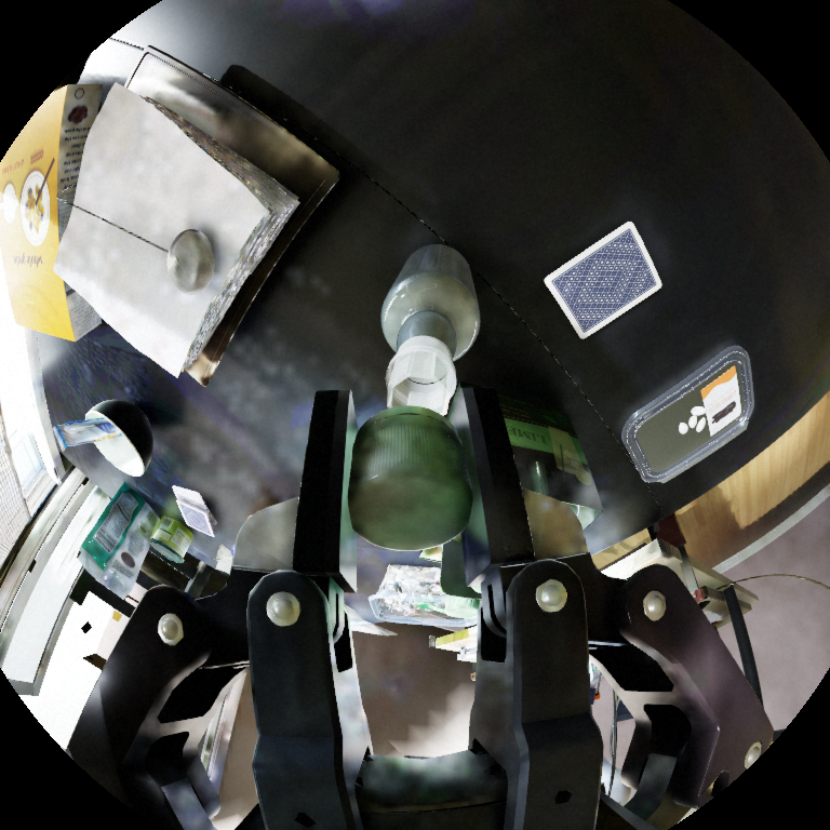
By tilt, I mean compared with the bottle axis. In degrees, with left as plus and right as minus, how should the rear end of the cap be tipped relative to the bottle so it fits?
+7.6°
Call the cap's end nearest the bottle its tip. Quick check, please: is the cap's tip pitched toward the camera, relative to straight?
No
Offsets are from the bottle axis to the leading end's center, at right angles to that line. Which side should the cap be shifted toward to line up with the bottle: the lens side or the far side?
the far side
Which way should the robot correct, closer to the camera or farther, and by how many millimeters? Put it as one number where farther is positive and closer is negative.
+6 mm
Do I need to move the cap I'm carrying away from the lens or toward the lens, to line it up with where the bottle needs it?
I need to move it away from the lens.
